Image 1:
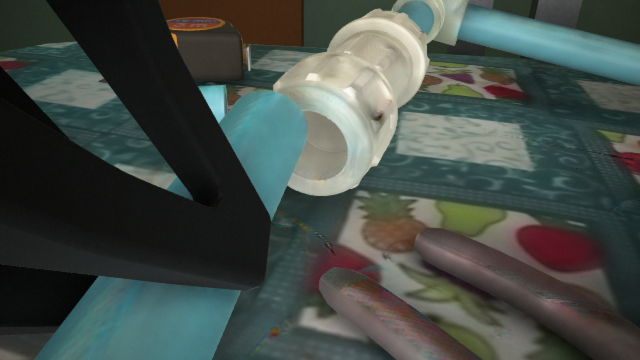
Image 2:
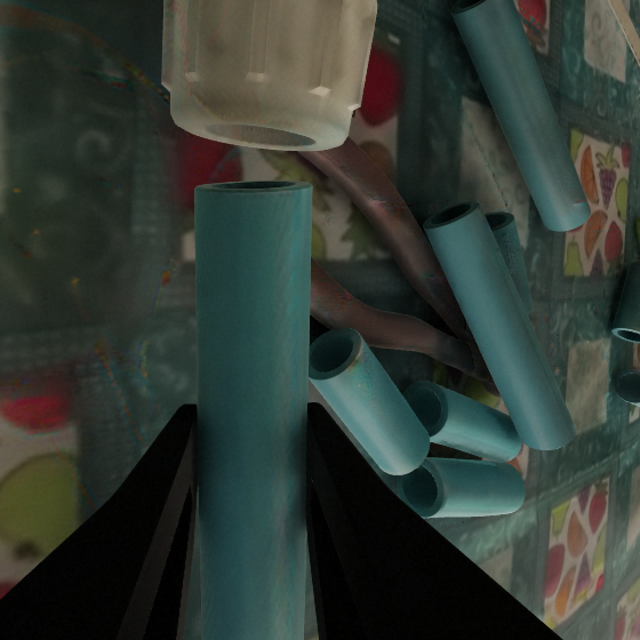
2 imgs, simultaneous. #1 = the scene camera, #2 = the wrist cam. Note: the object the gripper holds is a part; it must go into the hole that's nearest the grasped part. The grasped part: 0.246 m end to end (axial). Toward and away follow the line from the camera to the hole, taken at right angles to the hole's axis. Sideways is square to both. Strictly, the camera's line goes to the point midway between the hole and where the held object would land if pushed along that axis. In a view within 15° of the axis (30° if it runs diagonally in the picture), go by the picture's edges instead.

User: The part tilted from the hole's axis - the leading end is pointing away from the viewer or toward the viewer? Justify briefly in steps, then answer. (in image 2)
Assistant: Leading end at x=253, y=181
50 mm back along its center line: x=252, y=440
If it were straight, that would be at x=223, y=455
The difference has a component of 13.9 px away from the viewer
At about 2.23 px/mm, that's 13.9 / 2.23 = 6.2 mm
Its tail end leans asin(6.2 / 50) = 7° that way, so its leading end points toward the viewer
=> Toward
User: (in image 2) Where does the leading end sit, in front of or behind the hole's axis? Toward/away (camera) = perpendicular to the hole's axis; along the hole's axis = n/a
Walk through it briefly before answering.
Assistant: Image 2: leading end at x=253, y=181, hole at x=259, y=136
Image 1: leading end at x=269, y=125, hole at x=309, y=146
Let g be the gap along the axis, d the offset away from image 2's camera, and s the offset to the right in image 2
s ≈ -0.2 mm
In image 2 it looks 7.9 mm out along the axis: 0.99 g + 0.16 d = 7.9
In image 1 it looks -11.6 mm across the axis (right is positive): 0.94 d + 0.34 s = -11.6
Solving: g = 10.0 mm, d = -12.3 mm
=> In front
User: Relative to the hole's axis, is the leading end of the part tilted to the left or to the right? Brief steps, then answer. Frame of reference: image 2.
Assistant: Leading end at x=253, y=181
50 mm back along its center line: x=252, y=440
If it were straight, that would be at x=223, y=455
The difference has a component of 27.1 px to the right
At about 5.3 px/mm, that's 27.1 / 5.3 = 5.1 mm
Its tail end leans asin(5.1 / 50) = 6° that way, so its leading end points to the left
=> Left
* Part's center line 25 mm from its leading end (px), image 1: x=238, y=177
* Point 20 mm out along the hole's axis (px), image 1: x=280, y=181
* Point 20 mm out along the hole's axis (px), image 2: x=248, y=236
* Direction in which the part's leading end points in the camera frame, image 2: [0.01, -0.98, -0.18]
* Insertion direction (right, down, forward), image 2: [0.11, -0.99, -0.05]
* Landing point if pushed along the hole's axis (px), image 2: x=259, y=125
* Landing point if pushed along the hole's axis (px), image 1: x=284, y=111
